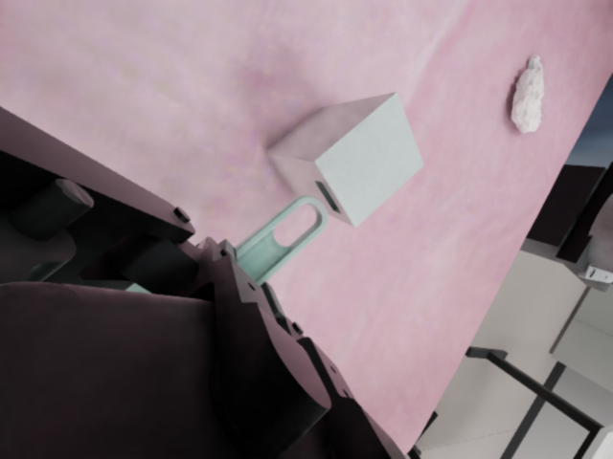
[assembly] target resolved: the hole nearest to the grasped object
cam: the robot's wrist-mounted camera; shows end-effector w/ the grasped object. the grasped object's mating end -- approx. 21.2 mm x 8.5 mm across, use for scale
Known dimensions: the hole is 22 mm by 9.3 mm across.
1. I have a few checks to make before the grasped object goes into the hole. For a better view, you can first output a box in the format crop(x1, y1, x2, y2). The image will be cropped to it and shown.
crop(210, 130, 390, 310)
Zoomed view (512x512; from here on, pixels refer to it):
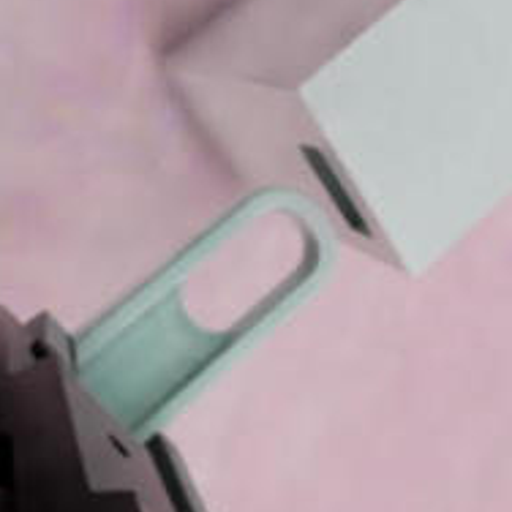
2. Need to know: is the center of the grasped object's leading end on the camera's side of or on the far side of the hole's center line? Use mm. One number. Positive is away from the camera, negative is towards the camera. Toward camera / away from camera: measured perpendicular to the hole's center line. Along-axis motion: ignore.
-6.9
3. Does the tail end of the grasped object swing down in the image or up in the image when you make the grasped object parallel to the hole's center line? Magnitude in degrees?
0 degrees
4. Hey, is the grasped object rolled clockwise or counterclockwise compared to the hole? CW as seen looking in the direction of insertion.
counterclockwise
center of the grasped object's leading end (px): (316, 209)
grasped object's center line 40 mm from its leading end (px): (141, 360)
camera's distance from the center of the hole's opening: 14.3 cm
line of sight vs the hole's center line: 74 degrees
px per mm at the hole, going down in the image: 5.4
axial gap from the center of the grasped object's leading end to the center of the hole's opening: 6.8 mm
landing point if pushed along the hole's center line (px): (344, 184)
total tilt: 1 degree
